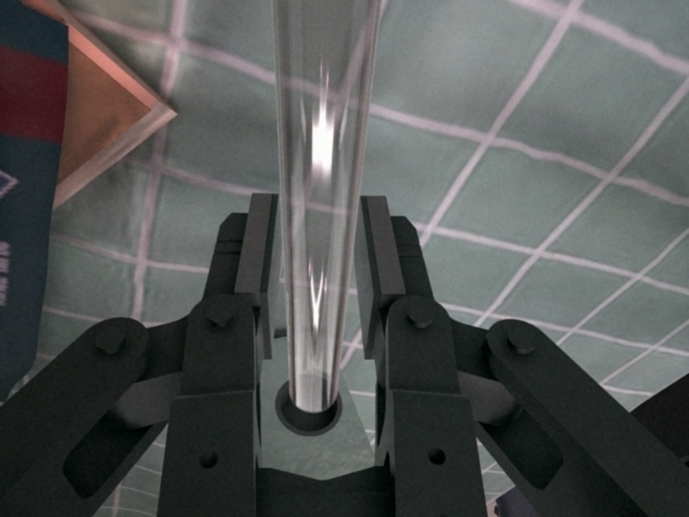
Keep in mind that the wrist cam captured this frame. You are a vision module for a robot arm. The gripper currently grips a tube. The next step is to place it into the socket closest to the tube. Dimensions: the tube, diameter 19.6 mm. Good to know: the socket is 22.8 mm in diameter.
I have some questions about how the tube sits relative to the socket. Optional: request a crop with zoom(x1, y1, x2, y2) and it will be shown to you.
zoom(200, 280, 390, 470)
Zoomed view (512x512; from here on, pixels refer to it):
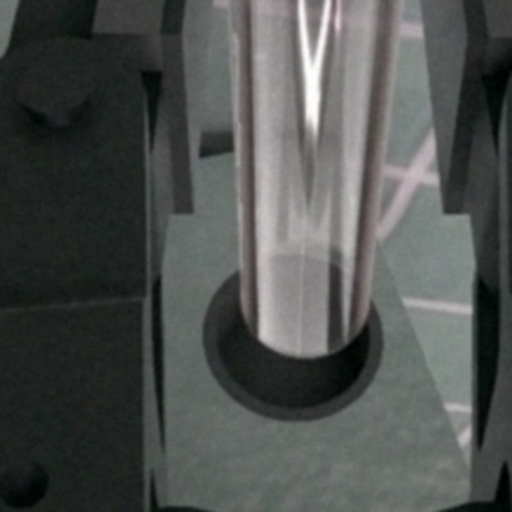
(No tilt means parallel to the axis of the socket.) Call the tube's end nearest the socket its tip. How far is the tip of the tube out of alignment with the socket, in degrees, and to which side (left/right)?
4.7 degrees, right
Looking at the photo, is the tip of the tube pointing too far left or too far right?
It's pointing too far right.
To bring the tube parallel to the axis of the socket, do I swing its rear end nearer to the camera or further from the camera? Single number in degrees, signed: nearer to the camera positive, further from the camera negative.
-4.9
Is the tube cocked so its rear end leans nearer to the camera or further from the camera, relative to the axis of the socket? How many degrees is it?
Nearer, 4.9°
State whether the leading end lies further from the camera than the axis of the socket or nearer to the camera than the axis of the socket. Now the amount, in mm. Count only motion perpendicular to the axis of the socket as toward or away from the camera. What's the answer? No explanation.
Further, 4.8 mm
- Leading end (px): (305,297)
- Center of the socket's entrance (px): (293,334)
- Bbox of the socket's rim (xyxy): [216, 266, 369, 408]
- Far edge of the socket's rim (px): (308,267)
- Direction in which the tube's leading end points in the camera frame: [-0.06, 0.64, 0.76]
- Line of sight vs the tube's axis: 25.5°
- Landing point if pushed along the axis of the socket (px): (303,306)
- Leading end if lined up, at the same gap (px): (295,325)
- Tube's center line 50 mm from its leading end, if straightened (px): (350,91)
